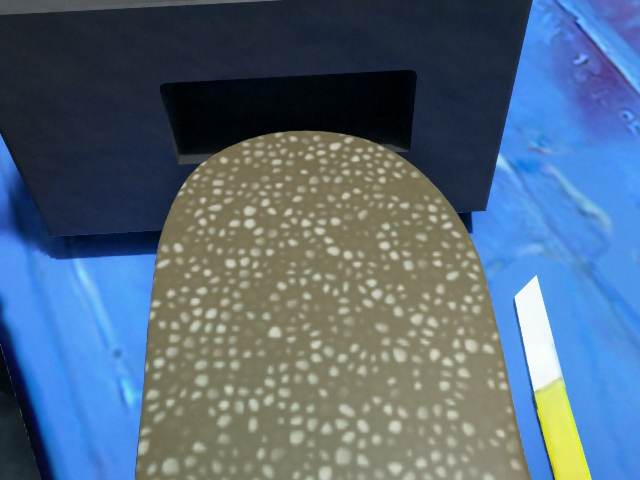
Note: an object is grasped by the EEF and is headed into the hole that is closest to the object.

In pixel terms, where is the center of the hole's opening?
(291, 119)

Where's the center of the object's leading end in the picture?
(310, 155)

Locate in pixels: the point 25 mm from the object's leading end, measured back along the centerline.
(306, 235)

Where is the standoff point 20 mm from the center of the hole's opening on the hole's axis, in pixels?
(293, 174)

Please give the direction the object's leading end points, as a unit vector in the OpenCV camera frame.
[0.02, -0.79, 0.62]

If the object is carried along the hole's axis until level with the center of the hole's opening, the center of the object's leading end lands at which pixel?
(309, 152)

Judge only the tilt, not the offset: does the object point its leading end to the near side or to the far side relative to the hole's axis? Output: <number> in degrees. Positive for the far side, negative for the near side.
-6

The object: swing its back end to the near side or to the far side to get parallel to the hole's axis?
Near side

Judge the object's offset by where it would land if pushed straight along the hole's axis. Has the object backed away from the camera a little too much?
Yes

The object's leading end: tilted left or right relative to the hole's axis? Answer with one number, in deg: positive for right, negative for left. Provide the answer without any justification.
4

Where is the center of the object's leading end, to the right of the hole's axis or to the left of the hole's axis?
Right

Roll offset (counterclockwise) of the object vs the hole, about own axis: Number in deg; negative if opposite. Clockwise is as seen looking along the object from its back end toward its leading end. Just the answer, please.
-1

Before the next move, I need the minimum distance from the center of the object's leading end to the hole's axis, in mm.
10.8
